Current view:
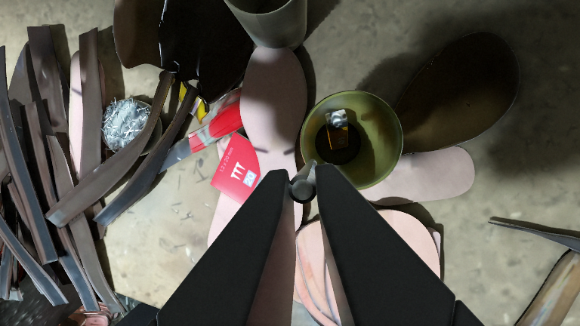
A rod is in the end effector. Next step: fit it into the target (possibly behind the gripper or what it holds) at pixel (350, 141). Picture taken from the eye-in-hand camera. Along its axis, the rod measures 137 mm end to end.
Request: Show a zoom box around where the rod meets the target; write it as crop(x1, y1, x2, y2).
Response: crop(210, 26, 510, 326)
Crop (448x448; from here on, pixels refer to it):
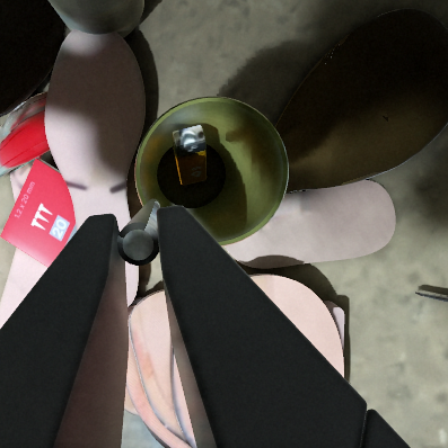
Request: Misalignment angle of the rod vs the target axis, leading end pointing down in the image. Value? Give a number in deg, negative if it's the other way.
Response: 1
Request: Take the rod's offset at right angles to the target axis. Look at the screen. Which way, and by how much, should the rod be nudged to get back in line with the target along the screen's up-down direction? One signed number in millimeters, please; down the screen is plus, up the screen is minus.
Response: -15.3 mm
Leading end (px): (153, 205)
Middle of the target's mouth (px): (210, 172)
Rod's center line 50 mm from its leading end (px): (151, 211)
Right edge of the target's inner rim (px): (285, 172)
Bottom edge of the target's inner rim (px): (209, 244)
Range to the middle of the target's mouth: 20.8 cm
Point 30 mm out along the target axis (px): (219, 171)
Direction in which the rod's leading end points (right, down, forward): [0.10, -0.04, 0.99]
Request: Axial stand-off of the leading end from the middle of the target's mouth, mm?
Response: Unclear from nearly end-on: about 9 to 30 mm. A side view would settle it.
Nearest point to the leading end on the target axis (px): (213, 172)
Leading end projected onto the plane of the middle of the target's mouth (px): (153, 203)
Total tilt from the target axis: 1°
